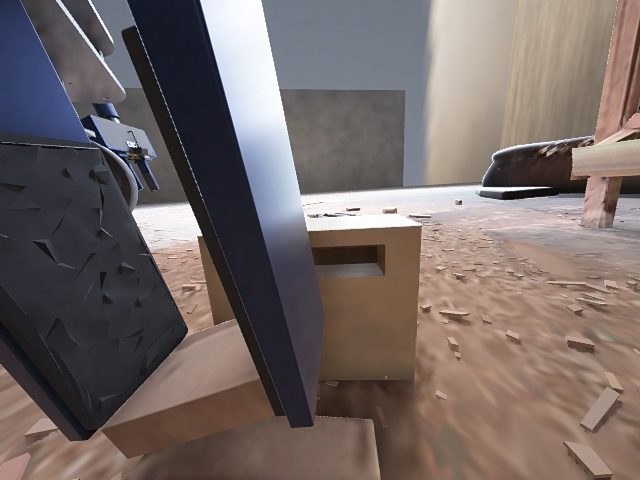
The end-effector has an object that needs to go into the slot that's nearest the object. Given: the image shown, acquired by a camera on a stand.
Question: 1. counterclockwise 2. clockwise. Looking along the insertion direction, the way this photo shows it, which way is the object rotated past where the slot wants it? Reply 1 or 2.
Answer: 1
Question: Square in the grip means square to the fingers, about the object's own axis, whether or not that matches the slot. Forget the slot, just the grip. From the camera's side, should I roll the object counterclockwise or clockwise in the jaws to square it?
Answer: clockwise
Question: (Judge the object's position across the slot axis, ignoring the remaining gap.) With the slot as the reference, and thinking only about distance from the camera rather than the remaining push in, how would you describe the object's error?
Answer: Further from the camera than the target
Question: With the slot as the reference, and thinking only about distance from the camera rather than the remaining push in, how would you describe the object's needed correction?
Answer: Closer to the camera
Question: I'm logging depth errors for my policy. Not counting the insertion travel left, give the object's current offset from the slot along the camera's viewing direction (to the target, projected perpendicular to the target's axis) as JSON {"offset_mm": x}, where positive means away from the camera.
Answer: {"offset_mm": 18}
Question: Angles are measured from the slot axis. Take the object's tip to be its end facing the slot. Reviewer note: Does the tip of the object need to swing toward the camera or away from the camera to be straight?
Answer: The tip needs to swing 2° away from the camera.
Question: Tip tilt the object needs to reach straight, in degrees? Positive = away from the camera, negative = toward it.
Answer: +2°
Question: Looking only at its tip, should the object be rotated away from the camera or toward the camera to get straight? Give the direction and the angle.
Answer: Away from the camera, 2°
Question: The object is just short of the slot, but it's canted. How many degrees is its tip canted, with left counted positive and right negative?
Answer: +2°
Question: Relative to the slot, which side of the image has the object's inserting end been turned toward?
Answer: Left
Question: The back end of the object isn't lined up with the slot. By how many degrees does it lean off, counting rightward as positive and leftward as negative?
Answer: +2°
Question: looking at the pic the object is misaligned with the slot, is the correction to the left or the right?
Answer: to the right
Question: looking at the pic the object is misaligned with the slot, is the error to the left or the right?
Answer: to the left
